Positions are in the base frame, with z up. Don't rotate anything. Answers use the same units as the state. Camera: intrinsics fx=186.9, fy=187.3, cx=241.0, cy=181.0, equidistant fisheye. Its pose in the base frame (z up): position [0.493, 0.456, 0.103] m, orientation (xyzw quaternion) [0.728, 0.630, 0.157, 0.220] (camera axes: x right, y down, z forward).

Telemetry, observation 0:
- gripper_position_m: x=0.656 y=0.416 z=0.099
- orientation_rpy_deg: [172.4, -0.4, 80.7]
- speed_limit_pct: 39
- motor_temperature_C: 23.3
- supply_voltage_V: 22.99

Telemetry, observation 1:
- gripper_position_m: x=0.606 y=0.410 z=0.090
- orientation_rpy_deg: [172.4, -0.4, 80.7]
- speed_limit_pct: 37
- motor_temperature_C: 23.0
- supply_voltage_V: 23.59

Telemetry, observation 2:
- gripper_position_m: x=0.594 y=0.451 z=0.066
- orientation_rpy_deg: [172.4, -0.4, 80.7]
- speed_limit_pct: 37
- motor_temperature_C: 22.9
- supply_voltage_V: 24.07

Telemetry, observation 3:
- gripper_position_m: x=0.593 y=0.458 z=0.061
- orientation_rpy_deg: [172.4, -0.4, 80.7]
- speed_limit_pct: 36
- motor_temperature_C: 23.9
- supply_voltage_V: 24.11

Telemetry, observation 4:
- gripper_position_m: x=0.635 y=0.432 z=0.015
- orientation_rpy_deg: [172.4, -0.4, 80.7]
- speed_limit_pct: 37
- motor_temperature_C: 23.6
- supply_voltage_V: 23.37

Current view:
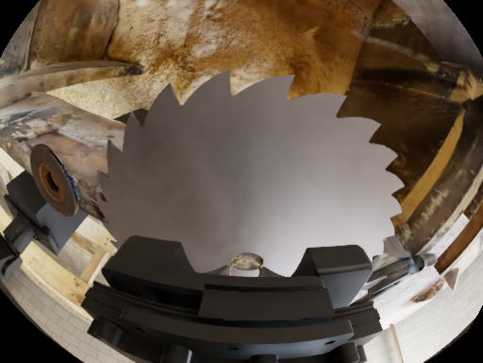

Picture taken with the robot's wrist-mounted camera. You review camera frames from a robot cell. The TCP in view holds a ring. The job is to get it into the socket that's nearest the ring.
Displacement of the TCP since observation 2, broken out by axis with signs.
x=0.041 y=-0.019 z=-0.051

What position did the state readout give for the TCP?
x=0.635 y=0.432 z=0.015
